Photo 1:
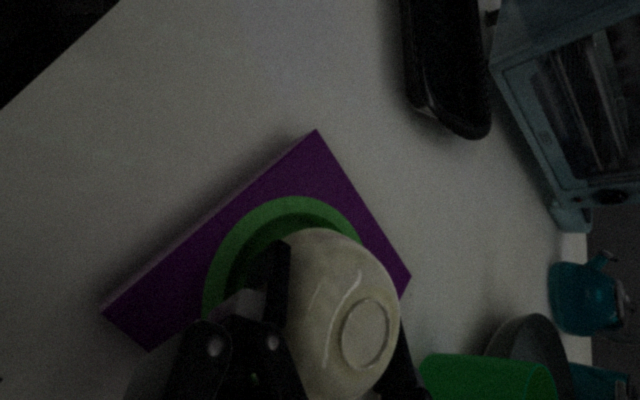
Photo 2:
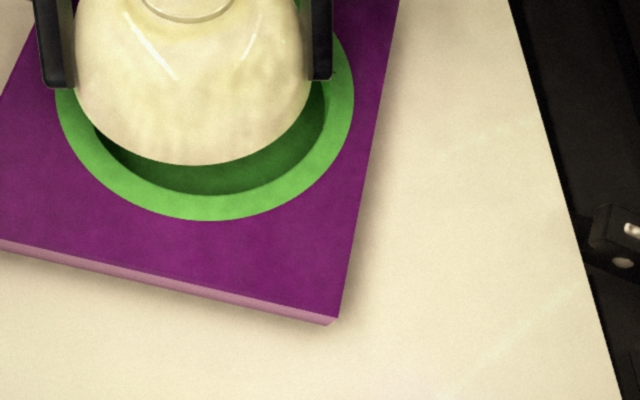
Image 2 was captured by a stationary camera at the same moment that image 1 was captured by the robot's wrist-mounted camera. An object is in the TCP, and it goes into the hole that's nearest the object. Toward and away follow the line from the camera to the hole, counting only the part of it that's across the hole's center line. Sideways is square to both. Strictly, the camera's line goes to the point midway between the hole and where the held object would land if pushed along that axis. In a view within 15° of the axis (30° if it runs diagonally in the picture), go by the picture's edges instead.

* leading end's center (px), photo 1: (315, 307)
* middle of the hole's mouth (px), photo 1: (304, 295)
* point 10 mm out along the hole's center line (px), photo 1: (316, 297)
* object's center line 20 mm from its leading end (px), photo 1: (340, 319)
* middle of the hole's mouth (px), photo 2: (210, 82)
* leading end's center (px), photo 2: (195, 64)
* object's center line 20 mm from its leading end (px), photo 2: (191, 24)
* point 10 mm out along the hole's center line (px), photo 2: (209, 67)
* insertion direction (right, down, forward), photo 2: [-0.15, 0.32, 0.93]
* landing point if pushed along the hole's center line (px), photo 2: (196, 72)
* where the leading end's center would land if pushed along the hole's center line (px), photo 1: (308, 306)

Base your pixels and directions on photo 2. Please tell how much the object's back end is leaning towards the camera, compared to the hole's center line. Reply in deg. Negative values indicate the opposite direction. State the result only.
-6

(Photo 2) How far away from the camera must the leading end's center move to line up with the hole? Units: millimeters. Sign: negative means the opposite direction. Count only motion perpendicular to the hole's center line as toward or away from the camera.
-4.1

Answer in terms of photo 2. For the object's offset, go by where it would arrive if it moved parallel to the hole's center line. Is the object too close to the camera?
No.
